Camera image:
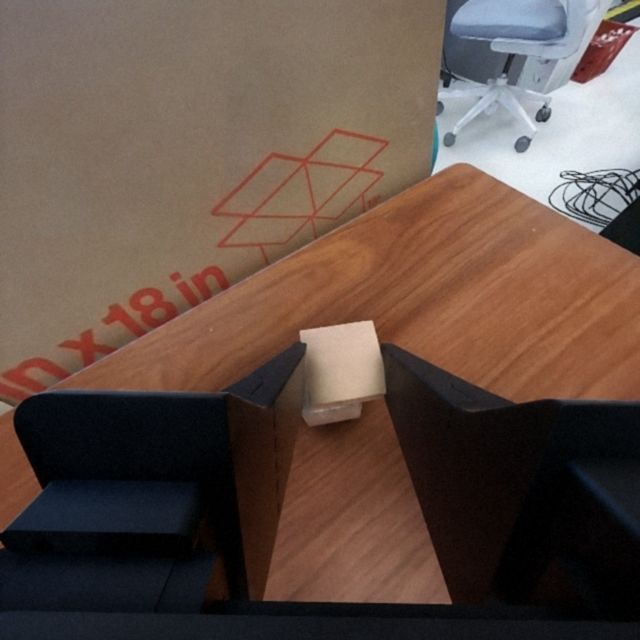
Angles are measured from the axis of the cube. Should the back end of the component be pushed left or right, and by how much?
Left, 4°
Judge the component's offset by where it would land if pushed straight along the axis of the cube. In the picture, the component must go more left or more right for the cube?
More left
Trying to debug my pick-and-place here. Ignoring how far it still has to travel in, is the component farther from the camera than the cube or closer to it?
Closer
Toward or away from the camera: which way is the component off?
Toward the camera
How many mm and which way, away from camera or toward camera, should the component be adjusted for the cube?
2.6 mm away from the camera.
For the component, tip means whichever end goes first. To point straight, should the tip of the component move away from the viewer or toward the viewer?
toward
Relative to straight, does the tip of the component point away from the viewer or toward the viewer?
away
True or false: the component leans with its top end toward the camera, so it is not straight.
True
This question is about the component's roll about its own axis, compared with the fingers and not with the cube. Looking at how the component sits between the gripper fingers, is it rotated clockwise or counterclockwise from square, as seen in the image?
Counterclockwise
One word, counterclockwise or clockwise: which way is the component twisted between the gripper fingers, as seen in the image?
counterclockwise
